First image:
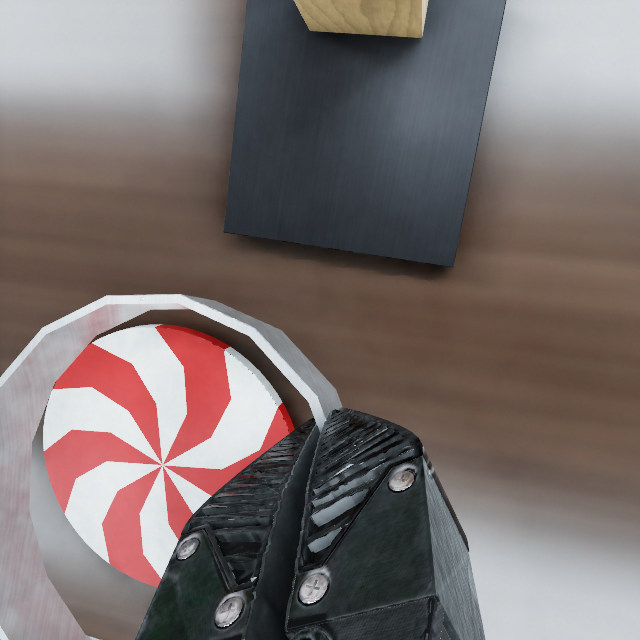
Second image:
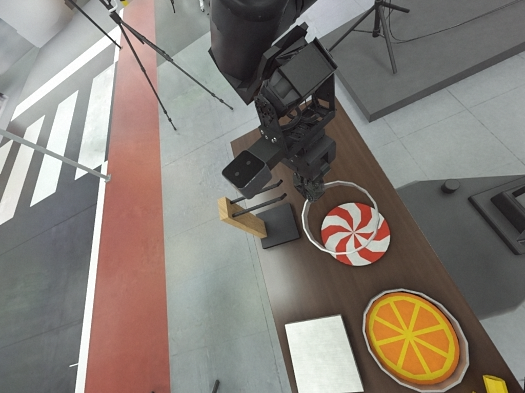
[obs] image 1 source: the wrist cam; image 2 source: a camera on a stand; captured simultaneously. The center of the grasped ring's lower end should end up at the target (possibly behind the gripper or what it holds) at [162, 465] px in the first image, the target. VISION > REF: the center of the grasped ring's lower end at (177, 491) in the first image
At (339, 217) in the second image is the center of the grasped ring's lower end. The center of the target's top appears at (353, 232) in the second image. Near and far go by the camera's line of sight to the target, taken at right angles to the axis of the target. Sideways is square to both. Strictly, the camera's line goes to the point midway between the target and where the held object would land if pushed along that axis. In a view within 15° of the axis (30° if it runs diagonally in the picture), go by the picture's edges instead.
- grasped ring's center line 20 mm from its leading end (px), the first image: (142, 510)
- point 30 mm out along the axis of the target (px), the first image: (122, 498)
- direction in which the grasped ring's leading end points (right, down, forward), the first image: [0.26, 0.05, 0.96]
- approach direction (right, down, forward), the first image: [0.22, -0.16, 0.96]
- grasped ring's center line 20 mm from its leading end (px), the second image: (337, 216)
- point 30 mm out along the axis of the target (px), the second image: (353, 229)
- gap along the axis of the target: 40 mm
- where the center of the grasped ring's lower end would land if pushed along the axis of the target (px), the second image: (340, 222)
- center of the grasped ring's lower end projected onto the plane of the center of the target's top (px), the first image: (222, 446)
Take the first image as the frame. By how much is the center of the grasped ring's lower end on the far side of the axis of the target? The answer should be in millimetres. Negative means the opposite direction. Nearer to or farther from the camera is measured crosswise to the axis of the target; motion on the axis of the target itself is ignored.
-31
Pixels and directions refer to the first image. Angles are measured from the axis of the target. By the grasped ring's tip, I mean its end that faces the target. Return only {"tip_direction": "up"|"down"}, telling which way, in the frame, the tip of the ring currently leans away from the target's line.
{"tip_direction": "down"}
